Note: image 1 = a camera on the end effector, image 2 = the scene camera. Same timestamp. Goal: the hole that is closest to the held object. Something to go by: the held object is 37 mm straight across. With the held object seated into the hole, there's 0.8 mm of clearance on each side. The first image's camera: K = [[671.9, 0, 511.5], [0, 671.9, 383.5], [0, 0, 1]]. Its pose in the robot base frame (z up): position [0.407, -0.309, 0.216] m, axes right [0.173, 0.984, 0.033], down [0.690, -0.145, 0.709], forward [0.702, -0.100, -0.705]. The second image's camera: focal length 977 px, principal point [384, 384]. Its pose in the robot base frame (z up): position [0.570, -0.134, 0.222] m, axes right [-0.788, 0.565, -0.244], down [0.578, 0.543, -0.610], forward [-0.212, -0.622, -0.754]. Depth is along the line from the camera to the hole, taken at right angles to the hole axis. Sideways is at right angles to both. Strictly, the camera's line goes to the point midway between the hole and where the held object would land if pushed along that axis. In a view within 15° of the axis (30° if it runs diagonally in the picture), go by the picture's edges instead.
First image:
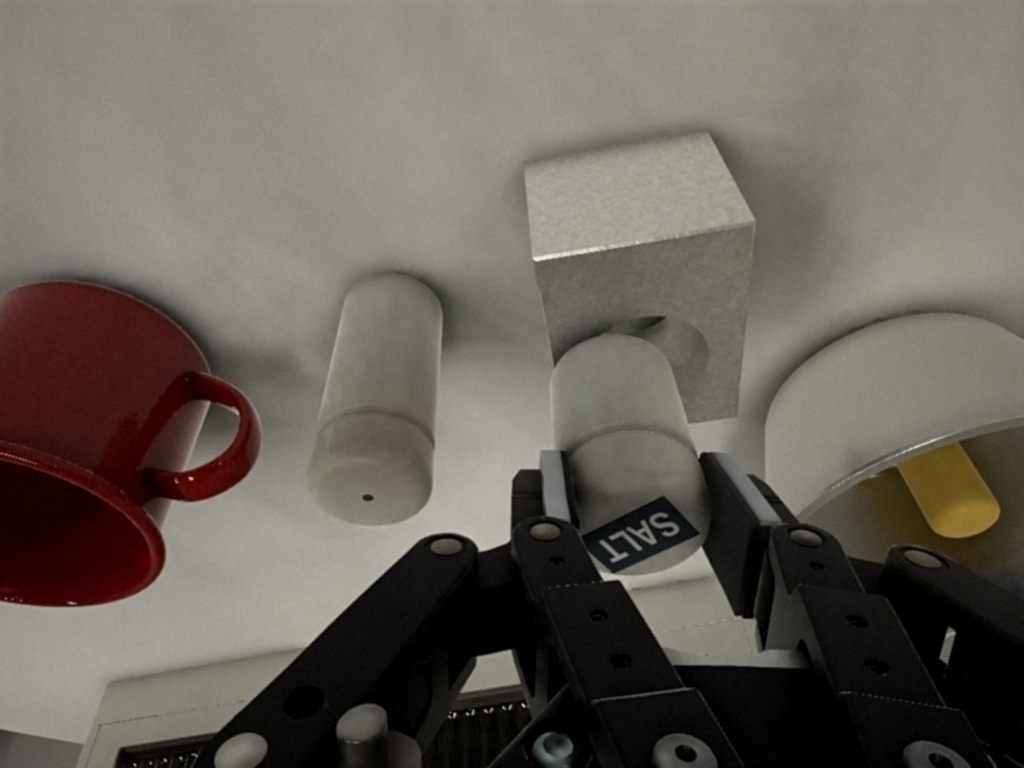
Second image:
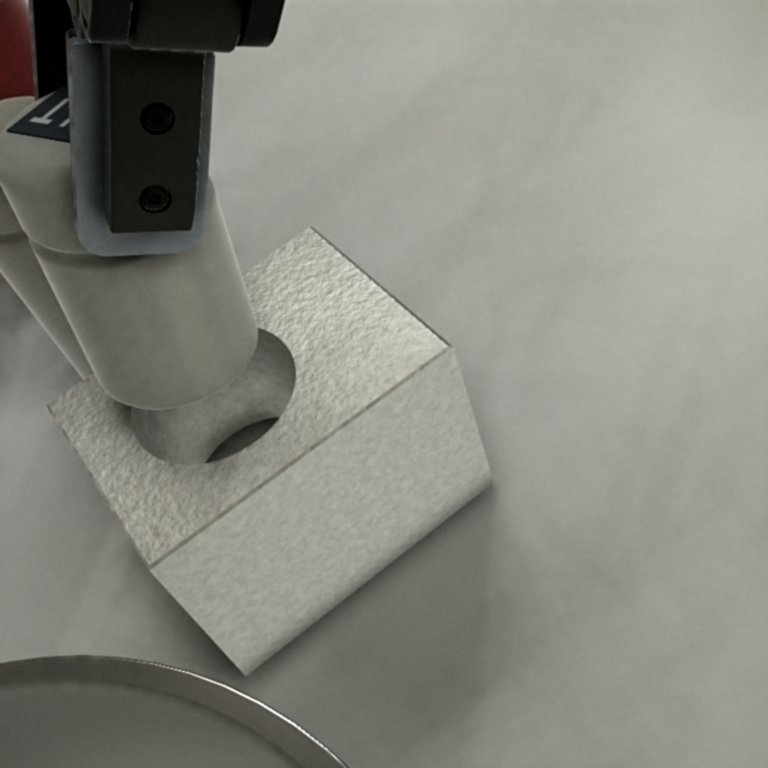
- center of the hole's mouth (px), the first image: [645, 364]
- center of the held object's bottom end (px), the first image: [610, 381]
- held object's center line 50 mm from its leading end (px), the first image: [631, 503]
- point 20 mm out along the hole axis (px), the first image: [657, 412]
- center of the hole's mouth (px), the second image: [212, 391]
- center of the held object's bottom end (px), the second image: [179, 354]
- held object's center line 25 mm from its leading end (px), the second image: [145, 267]
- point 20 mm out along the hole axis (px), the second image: [176, 332]
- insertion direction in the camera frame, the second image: [0.24, 0.61, 0.75]
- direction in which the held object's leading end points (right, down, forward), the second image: [0.14, 0.70, 0.70]
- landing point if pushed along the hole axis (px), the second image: [187, 366]
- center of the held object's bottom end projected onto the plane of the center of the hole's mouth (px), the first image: [608, 371]
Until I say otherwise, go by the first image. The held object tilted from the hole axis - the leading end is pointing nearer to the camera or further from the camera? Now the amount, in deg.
further, 8.2°
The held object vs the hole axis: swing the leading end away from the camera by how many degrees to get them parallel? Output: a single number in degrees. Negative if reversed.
-8.2
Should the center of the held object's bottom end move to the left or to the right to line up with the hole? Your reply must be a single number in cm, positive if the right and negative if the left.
1.1
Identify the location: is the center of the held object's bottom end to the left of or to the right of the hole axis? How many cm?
left, 1.1 cm
